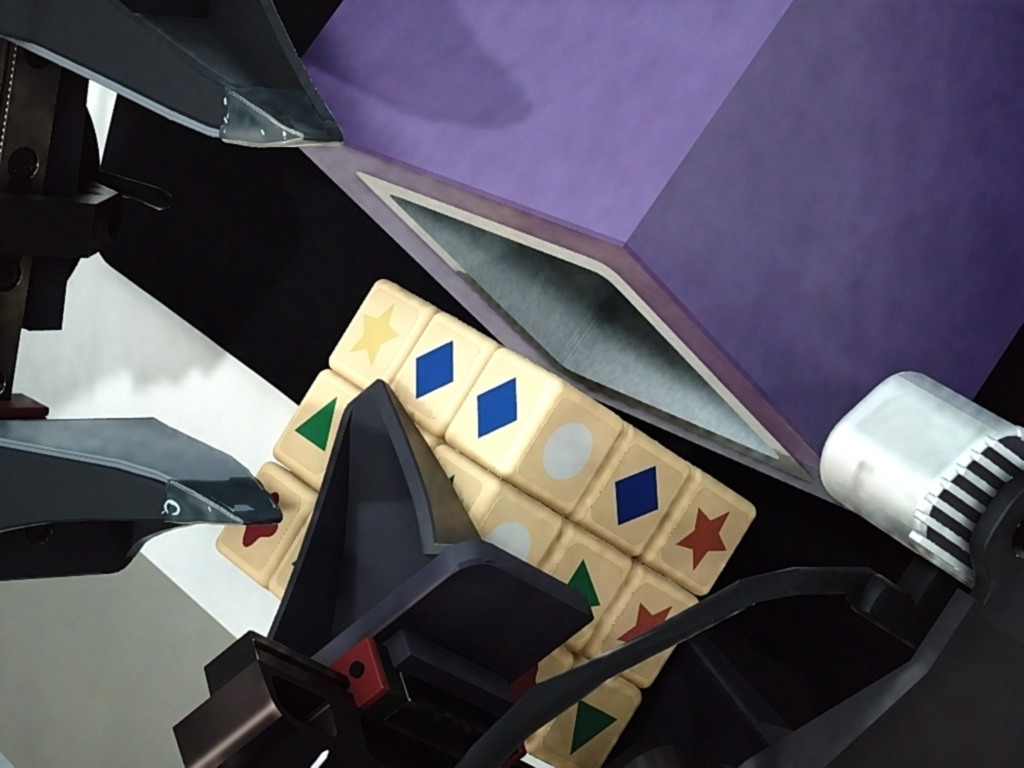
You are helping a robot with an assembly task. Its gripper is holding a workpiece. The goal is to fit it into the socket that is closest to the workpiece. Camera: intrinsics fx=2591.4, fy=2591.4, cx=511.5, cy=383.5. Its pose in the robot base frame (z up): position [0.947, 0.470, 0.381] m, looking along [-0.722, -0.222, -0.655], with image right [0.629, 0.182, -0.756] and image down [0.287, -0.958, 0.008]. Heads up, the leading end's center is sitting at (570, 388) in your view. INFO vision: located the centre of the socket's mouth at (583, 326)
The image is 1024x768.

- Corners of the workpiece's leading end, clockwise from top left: (378, 271), (562, 376), (764, 506), (576, 398)
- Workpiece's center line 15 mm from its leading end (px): (526, 460)
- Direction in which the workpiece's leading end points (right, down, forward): [0.52, -0.85, 0.01]
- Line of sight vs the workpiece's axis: 88.6 degrees
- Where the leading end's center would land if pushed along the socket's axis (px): (595, 352)

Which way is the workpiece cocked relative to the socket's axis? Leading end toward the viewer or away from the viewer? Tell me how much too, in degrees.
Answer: 9.1 degrees toward

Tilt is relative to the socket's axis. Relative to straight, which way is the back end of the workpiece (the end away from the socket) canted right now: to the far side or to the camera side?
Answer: Far side

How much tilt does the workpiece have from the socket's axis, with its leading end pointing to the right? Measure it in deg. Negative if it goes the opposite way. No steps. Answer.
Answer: -3.2

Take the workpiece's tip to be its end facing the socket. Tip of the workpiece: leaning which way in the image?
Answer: Left

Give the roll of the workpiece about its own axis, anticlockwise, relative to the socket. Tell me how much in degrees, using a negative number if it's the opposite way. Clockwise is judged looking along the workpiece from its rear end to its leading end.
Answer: 1.6

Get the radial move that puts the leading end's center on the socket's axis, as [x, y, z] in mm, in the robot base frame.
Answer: [6.3, 6.6, 10.1]

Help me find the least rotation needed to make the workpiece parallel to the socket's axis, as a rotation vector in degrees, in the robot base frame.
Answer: [-9, 2, 4]

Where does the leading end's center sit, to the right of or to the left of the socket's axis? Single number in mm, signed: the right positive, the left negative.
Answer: 4

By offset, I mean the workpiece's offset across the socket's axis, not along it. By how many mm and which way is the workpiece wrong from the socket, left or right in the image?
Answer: 4 mm right

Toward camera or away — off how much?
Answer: 13 mm away from the camera.

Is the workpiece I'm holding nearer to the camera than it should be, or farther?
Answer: It's farther than it should be.
